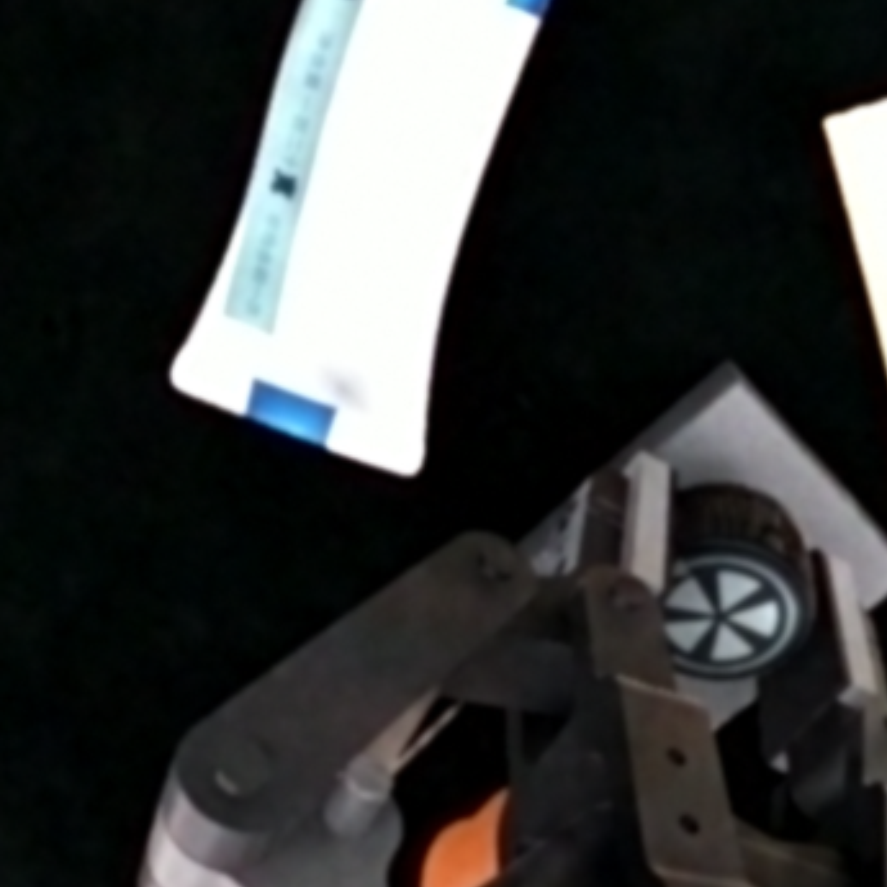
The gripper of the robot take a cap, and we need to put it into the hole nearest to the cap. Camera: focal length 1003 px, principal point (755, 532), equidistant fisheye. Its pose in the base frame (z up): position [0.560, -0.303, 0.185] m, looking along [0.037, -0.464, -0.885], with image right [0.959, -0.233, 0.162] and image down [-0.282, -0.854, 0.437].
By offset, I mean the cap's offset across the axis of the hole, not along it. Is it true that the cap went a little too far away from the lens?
No
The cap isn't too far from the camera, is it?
No, it isn't.
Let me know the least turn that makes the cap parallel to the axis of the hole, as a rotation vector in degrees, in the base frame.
[-7, 9, 0]
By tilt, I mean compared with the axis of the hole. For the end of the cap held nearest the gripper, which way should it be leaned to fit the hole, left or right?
right
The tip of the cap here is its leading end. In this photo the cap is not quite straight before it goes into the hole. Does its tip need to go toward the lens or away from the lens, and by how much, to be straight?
Away from the lens, 7°
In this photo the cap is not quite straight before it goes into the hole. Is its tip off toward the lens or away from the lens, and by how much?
Toward the lens, 7°
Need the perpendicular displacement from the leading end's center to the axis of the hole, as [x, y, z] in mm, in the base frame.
[-1.5, -10.0, 0.0]
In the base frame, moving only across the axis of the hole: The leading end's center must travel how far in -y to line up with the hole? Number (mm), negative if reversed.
10.0
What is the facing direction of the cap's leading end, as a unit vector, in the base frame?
[0.15, 0.12, -0.98]
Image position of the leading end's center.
(719, 558)
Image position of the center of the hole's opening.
(714, 568)
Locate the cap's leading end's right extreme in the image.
(807, 542)
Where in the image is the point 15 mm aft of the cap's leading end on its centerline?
(720, 612)
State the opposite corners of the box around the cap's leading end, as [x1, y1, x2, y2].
[629, 482, 808, 626]
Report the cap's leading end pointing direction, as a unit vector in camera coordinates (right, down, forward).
[-0.04, -0.57, 0.82]
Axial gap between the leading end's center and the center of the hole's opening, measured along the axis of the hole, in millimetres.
15.2 mm
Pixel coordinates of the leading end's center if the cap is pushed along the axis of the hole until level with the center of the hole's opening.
(708, 521)
